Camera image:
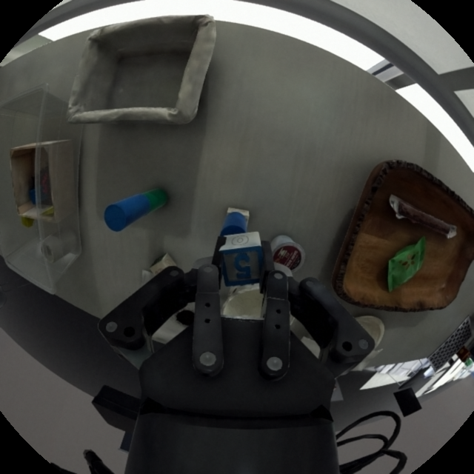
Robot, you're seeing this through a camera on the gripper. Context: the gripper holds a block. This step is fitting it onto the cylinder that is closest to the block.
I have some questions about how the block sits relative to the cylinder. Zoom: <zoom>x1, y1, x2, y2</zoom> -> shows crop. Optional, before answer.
<zoom>200, 200, 300, 300</zoom>
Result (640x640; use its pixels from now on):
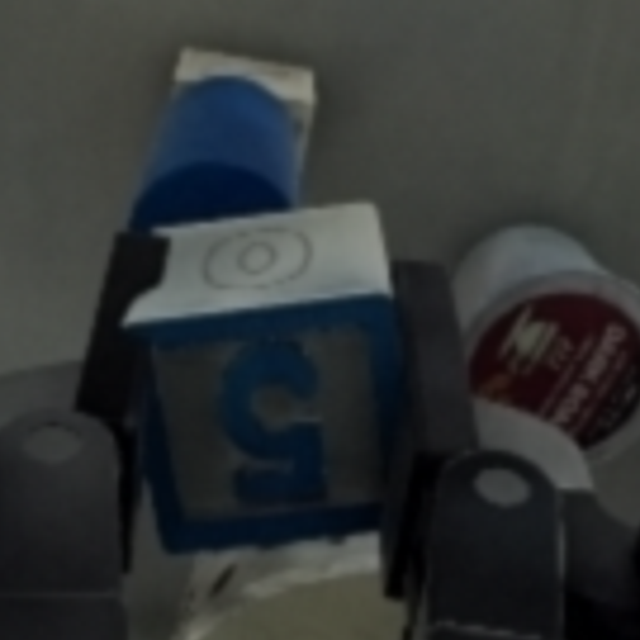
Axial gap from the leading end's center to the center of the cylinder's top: 48.8 mm
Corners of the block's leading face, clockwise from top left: (144, 229), (375, 200), (397, 409), (181, 433)
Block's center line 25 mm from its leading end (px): (274, 415)
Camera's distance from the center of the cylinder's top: 21.6 cm
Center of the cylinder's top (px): (213, 243)
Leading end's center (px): (274, 322)
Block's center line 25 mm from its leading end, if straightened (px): (274, 415)
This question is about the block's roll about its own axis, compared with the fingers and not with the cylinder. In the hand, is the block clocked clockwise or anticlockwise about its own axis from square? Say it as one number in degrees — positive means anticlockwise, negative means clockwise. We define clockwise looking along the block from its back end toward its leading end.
13
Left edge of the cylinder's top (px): (125, 237)
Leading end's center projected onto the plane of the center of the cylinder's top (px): (275, 197)
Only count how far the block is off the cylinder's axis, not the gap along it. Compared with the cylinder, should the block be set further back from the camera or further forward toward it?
Further back
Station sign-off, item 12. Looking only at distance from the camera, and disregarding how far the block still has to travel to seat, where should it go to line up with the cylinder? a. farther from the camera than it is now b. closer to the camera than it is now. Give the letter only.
a
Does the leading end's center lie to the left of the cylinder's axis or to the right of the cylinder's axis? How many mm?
Right, 9.7 mm
